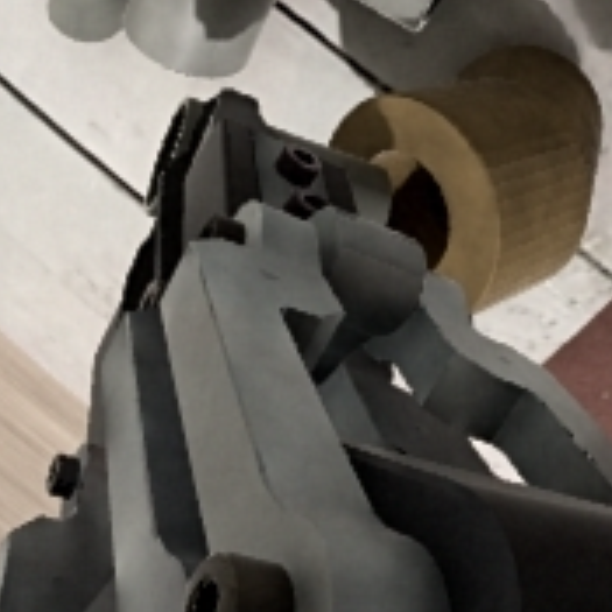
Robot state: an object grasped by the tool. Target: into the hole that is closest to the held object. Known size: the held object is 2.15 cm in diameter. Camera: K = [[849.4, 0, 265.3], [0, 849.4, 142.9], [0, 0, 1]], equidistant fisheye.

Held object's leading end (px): (363, 223)
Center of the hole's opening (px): (399, 216)
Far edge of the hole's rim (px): (357, 228)
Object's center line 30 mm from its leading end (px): (208, 169)
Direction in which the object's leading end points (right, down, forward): [0.92, 0.33, 0.23]
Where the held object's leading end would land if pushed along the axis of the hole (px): (389, 215)
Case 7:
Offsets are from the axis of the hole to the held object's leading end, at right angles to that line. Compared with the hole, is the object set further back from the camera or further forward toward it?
Further back
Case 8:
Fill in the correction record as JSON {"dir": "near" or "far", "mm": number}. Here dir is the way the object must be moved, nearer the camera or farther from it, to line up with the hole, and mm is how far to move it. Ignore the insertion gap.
{"dir": "near", "mm": 2.6}
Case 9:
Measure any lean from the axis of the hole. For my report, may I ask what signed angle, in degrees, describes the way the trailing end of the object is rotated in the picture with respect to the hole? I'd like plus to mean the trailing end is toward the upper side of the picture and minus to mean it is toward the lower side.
+32.7°
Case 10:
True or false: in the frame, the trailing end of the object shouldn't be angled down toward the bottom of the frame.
False
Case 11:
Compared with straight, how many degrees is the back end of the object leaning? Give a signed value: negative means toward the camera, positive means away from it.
+16.5°
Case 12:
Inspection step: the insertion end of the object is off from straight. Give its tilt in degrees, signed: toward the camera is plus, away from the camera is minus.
16.5°
